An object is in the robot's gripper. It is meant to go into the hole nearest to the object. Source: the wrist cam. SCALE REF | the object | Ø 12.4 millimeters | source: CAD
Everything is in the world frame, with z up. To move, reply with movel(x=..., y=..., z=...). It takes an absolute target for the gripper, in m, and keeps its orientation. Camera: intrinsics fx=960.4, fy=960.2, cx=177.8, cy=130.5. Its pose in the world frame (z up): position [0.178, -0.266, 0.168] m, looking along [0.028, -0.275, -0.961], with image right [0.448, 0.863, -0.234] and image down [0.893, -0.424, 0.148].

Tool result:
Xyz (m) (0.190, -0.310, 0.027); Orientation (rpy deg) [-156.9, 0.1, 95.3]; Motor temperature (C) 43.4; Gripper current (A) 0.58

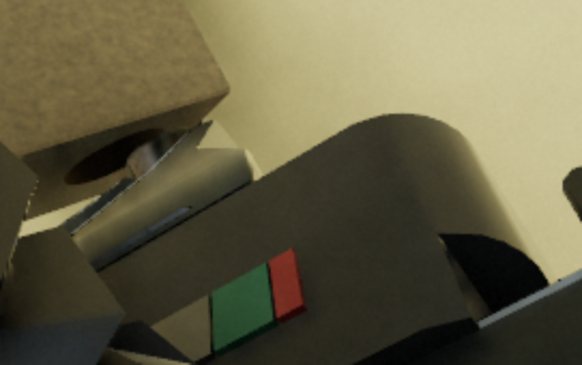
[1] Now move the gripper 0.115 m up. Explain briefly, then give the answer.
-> Now at (0.190, -0.310, 0.027)
Move by (0.000, 0.000, 0.115)
x: 0.190 + 0.000 = 0.190
y: -0.310 + 0.000 = -0.310
z: 0.027 + 0.115 = 0.142
Answer: movel(x=0.190, y=-0.310, z=0.142)

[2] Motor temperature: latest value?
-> 43.4 C
